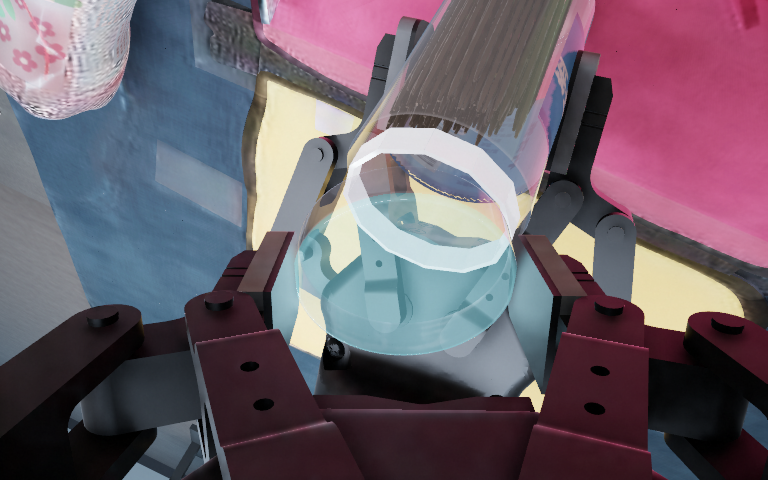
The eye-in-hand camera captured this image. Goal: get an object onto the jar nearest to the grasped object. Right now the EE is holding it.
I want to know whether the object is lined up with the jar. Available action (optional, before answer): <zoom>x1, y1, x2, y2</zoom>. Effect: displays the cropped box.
<zoom>240, 30, 620, 410</zoom>
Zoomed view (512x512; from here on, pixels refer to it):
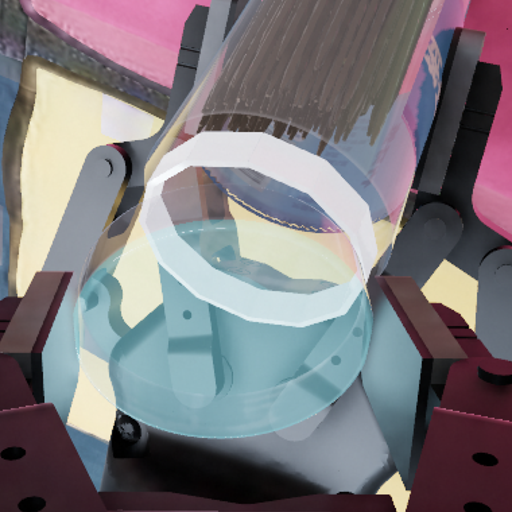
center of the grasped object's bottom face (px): (221, 300)
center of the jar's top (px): (248, 250)
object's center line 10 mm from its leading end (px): (221, 337)
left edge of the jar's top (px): (140, 200)
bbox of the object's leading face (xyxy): [78, 181, 364, 396]
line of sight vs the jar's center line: 52°
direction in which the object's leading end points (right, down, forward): [0.01, -0.65, 0.76]
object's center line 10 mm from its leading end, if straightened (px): (201, 340)
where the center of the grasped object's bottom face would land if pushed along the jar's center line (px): (245, 248)

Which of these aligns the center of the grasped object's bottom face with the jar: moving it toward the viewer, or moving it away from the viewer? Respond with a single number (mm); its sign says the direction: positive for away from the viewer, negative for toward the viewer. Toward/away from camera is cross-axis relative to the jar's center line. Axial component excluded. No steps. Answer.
0.3

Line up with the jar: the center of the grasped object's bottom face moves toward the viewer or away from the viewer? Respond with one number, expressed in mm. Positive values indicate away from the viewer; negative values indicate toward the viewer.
0.3

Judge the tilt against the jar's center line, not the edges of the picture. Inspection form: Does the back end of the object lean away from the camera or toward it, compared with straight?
The back end leans 17° toward the camera.

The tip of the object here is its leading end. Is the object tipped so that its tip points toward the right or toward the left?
Its tip points toward the left.
